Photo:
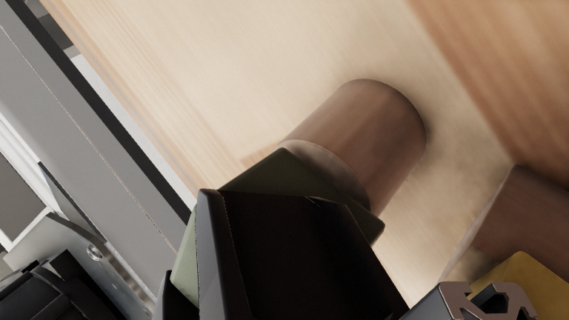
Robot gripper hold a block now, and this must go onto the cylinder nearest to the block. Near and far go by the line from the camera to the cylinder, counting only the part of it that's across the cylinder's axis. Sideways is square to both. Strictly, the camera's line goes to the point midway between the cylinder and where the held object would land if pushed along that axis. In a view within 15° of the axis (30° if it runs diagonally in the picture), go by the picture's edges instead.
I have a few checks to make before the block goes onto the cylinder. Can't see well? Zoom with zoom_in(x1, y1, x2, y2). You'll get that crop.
zoom_in(180, 30, 470, 320)
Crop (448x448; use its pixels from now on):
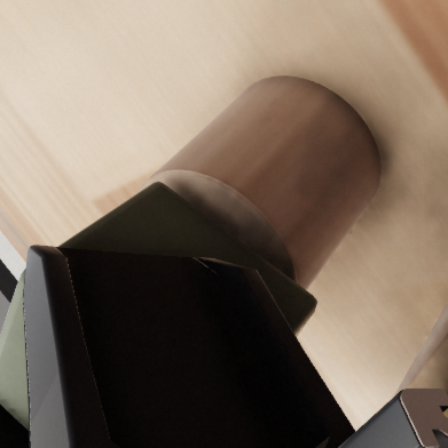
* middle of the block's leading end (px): [201, 299]
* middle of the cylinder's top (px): [210, 253]
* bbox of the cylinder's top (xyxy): [133, 171, 297, 329]
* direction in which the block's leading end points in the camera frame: [0.54, -0.40, 0.74]
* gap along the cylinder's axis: 5.4 mm
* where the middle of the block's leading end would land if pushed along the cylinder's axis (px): [221, 276]
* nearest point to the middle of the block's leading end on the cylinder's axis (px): [189, 276]

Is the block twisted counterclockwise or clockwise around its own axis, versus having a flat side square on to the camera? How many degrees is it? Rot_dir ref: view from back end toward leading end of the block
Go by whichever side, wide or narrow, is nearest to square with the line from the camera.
counterclockwise, 11°

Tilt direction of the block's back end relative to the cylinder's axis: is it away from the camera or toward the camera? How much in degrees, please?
toward, 12°

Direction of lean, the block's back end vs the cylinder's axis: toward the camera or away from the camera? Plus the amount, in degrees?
toward, 12°

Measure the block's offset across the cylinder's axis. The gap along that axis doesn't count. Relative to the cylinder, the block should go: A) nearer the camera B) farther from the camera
A

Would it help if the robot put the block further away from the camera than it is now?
No
